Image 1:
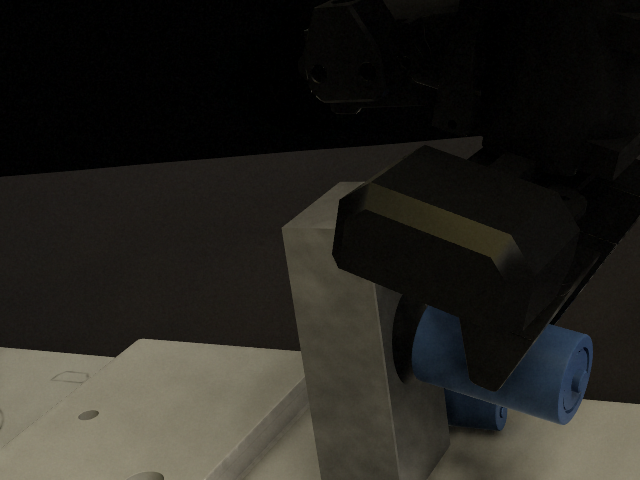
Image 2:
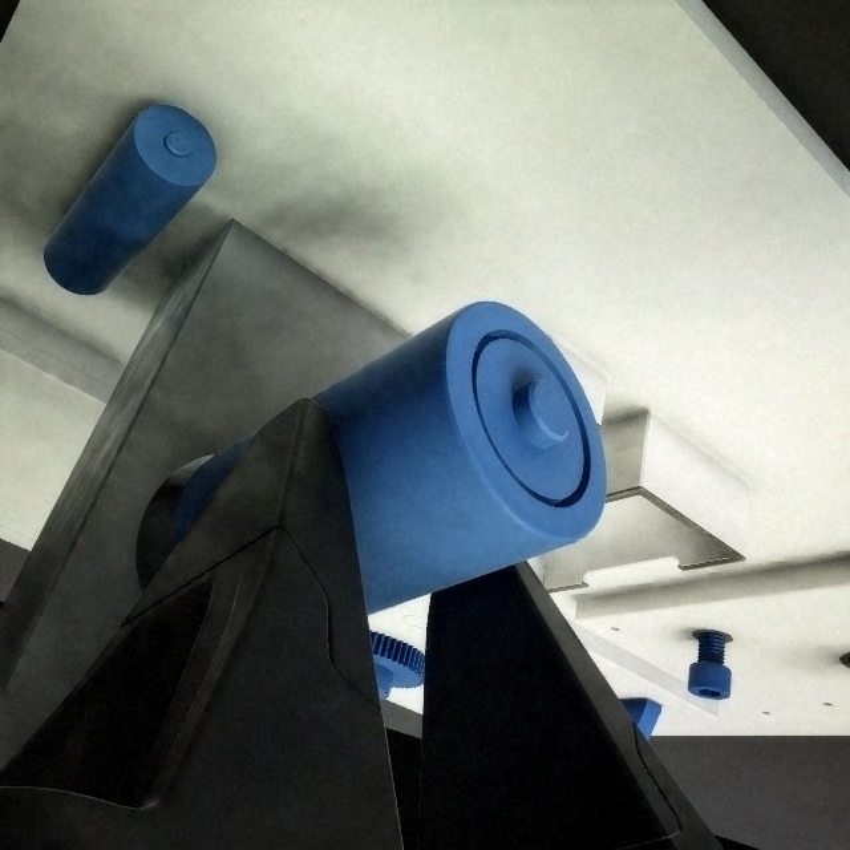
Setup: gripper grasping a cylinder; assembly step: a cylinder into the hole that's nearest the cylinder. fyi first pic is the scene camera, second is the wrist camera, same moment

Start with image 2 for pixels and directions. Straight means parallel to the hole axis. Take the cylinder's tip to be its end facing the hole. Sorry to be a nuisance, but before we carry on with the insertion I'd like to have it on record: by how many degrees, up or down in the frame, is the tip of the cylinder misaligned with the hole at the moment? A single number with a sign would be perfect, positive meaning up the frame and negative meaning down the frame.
-3°

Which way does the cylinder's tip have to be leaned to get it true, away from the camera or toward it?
Away

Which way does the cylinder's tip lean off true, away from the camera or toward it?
Toward
